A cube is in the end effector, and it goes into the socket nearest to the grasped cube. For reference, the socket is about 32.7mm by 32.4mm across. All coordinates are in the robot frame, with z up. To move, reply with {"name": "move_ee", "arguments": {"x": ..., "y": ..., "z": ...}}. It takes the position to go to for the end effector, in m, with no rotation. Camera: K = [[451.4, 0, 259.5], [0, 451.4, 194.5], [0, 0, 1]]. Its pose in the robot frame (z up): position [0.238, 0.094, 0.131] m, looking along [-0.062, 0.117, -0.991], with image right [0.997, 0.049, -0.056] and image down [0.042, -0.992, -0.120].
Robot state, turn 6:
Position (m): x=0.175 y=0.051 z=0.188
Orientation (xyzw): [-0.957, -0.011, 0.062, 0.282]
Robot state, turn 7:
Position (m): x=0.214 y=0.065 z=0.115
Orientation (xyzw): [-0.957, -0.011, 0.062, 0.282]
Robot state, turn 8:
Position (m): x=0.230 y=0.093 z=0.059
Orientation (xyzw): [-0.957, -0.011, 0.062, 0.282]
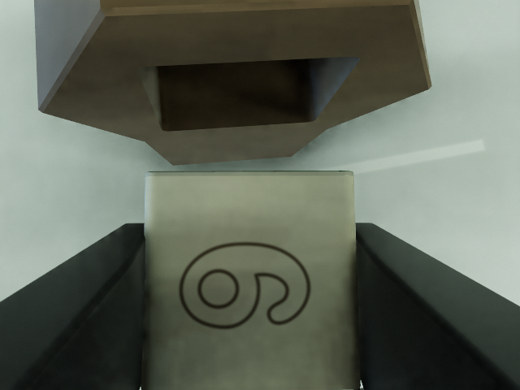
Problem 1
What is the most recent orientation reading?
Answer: [-0.957, -0.011, 0.062, 0.282]

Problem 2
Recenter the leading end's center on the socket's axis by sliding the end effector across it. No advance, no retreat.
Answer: {"name": "move_ee", "arguments": {"x": 0.230, "y": 0.093, "z": 0.059}}

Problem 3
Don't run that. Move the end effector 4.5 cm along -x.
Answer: {"name": "move_ee", "arguments": {"x": 0.185, "y": 0.093, "z": 0.059}}
